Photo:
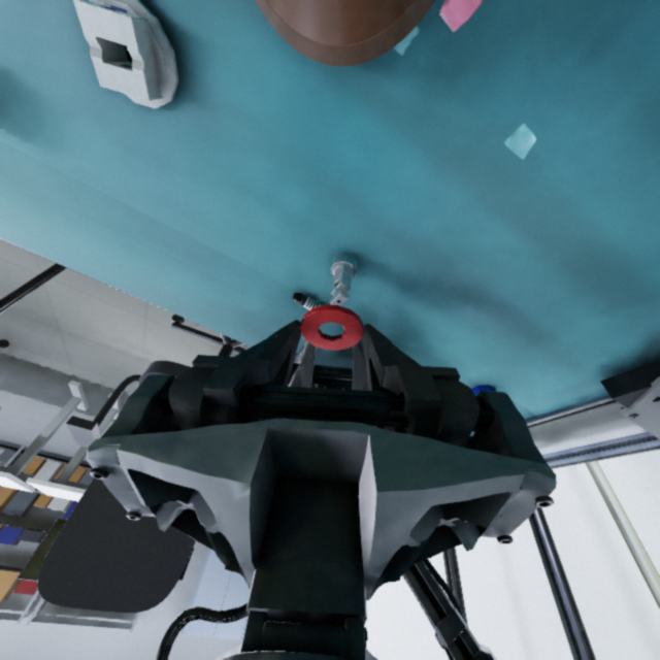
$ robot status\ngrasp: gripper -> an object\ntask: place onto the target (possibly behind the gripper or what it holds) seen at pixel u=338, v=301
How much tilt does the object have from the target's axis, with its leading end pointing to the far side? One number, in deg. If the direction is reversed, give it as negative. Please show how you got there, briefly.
If it were straight, the object would be seen about 46° from end-on
It's seen about 49° from end-on
Its back end leans 49 - 46 = 3° to the far side, so its leading end points to the near side
Final answer: -3
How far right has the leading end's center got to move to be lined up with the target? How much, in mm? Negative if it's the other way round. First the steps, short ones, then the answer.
Leading end at (332, 326), target at (338, 301)
Gap along the axis ≈ 25.1 mm
Pushed straight on, it lands at (335, 303)
Its miss has a component of 2.8 px left
Scale that way ≈ 1.31 px/mm
Offset = 2.8 / 1.31 = 2.1 mm
Final answer: 2.1
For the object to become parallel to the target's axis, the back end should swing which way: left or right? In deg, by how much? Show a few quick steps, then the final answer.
Leading end at (332, 326)
10 mm back along its center line: (331, 337)
If it were straight, that would be at (330, 337)
The difference has a component of 0.8 px right
At about 1.48 px/mm, that's 0.8 / 1.48 = 0.5 mm
Its back end leans asin(0.5 / 10) = 3° that way, so its leading end points left
Final answer: left, 3 degrees
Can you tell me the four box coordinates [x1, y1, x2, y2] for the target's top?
[329, 293, 348, 309]
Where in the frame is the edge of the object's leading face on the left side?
(300, 323)
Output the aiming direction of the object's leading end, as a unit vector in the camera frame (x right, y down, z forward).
[0.07, -0.76, 0.64]
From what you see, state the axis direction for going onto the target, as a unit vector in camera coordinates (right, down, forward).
[0.12, -0.72, 0.68]
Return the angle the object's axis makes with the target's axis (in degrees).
5 degrees
